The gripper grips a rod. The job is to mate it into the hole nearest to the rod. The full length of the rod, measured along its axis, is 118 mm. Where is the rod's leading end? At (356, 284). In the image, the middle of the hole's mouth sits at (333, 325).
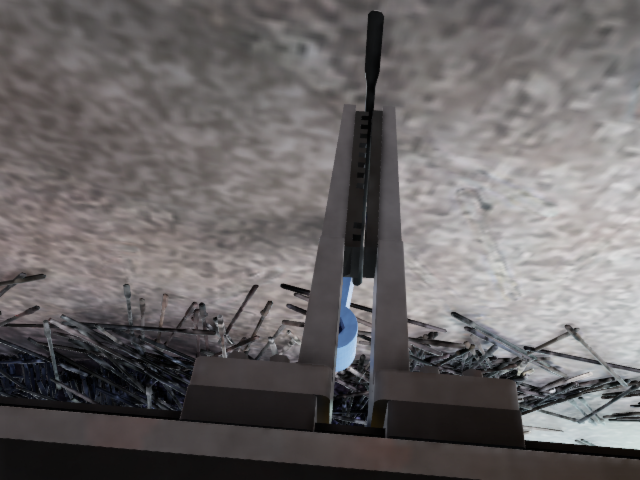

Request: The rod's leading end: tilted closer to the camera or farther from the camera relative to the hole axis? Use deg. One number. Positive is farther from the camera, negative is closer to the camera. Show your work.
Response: Leading end at (356, 284)
50 mm back along its center line: (363, 196)
If it were straight, that would be at (361, 221)
The difference has a component of 27.2 px farther from the camera
At about 2.58 px/mm, that's 27.2 / 2.58 = 10.5 mm
Its back end leans asin(10.5 / 50) = 12° that way, so its leading end points closer to the camera
=> -12

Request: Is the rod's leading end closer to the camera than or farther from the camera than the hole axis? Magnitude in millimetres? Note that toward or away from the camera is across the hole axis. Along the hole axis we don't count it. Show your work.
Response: Leading end at (356, 284), hole at (333, 325)
Gap along the axis ≈ 22.0 mm
Pushed straight in, it lands at (355, 305)
Its miss has a component of 20.9 px farther from the camera
Scale that way ≈ 2.22 px/mm
Offset = 20.9 / 2.22 = 9.4 mm
=> 9.4 mm farther
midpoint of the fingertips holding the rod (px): (368, 124)
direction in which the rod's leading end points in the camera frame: [0.00, 0.65, 0.76]
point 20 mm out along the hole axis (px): (333, 307)
